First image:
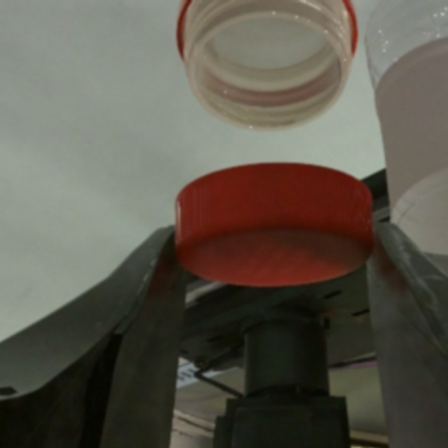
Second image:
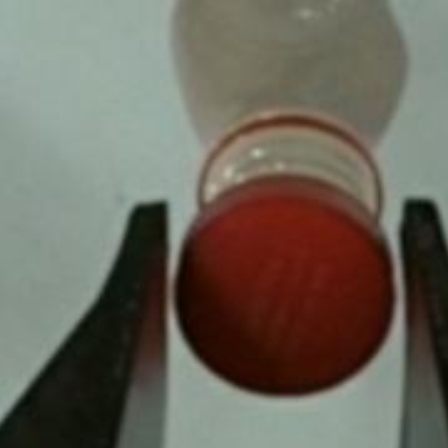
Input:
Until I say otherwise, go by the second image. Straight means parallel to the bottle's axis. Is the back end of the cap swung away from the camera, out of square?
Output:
No
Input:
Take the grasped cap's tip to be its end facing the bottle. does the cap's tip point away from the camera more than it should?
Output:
yes
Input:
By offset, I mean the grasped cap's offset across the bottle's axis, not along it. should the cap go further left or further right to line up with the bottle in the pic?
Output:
further right
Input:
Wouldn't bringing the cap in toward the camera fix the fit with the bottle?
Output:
No
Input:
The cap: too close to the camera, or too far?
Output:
Too close
